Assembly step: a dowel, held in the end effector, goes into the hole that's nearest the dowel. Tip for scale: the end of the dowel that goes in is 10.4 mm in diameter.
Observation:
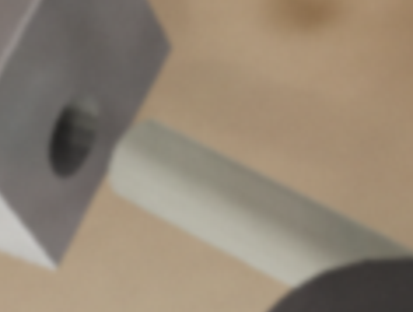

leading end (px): (129, 153)
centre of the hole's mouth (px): (74, 135)
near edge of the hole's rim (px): (53, 128)
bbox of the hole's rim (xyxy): [49, 92, 97, 178]
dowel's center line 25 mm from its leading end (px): (293, 238)
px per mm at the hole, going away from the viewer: 3.7
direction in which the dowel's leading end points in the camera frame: [-0.79, -0.43, 0.43]
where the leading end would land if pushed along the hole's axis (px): (91, 140)
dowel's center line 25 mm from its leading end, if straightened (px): (305, 210)
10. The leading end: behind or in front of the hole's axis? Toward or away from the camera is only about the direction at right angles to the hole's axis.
behind
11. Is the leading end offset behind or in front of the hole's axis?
behind
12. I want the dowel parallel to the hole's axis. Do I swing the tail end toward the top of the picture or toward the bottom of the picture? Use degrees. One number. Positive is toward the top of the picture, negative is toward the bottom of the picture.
8
